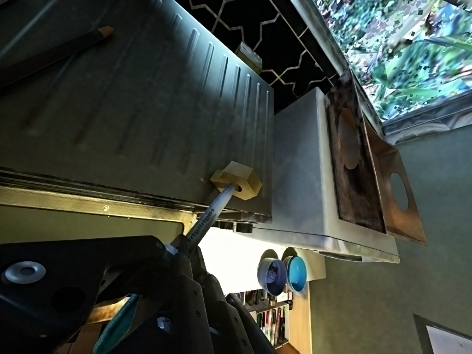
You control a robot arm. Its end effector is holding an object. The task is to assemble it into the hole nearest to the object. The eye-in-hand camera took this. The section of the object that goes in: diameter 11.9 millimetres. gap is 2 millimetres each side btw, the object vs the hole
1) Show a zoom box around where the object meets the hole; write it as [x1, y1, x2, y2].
[170, 140, 270, 240]
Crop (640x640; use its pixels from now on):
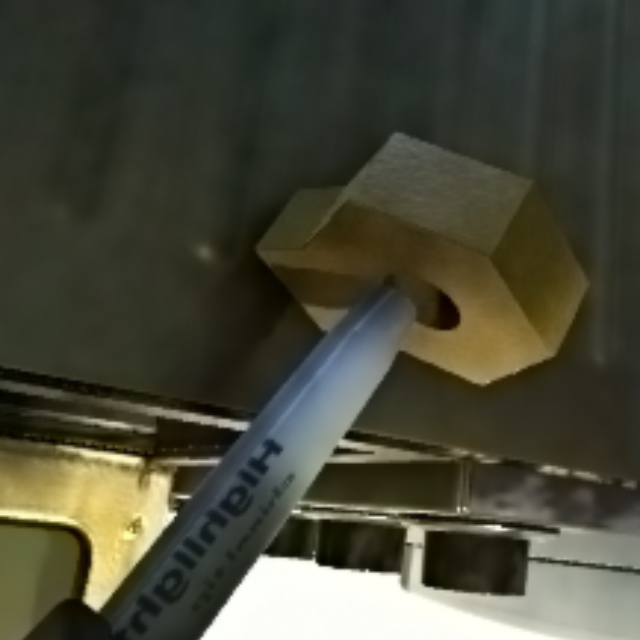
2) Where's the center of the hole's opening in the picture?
[420, 302]
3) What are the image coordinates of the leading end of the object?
[396, 301]
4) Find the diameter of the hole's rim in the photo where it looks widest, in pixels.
88
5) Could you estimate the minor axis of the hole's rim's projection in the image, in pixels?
41
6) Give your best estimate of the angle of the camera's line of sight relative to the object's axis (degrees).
63
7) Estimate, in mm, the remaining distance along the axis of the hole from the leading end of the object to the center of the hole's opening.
1 mm
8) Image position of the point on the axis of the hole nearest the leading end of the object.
[417, 307]
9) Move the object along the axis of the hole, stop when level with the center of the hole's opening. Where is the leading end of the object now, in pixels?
[399, 296]
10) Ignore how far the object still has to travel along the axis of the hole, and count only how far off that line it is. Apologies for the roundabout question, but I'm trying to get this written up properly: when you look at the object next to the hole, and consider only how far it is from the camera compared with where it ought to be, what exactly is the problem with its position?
It's too far from the camera
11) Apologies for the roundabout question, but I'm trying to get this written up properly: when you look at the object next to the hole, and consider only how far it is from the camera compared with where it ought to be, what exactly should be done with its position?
Move it closer to the camera
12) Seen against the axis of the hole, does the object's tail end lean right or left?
Left
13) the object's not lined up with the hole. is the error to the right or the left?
to the left
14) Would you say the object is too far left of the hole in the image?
Yes
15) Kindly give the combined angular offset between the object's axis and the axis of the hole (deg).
5
